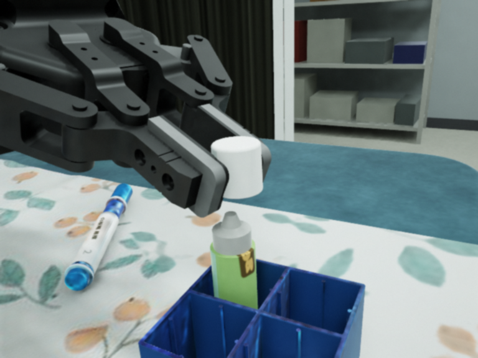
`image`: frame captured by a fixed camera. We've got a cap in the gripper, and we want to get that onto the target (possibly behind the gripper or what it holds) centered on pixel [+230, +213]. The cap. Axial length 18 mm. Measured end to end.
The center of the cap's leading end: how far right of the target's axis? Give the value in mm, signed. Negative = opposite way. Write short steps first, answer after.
Lower end at [238, 189], target at [230, 213]
Gap along the axis ≈ 9.9 mm
Pushed straight on, it lands at [240, 213]
Its miss has a component of 9.5 px right
Scale that way ≈ 2.63 px/mm
Offset = 9.5 / 2.63 = 3.6 mm
So: 3.6
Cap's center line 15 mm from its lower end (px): [236, 151]
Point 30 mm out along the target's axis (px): [226, 137]
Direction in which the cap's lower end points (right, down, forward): [0.06, 0.93, 0.35]
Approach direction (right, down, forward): [0.05, 0.93, 0.37]
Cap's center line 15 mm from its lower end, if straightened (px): [236, 151]
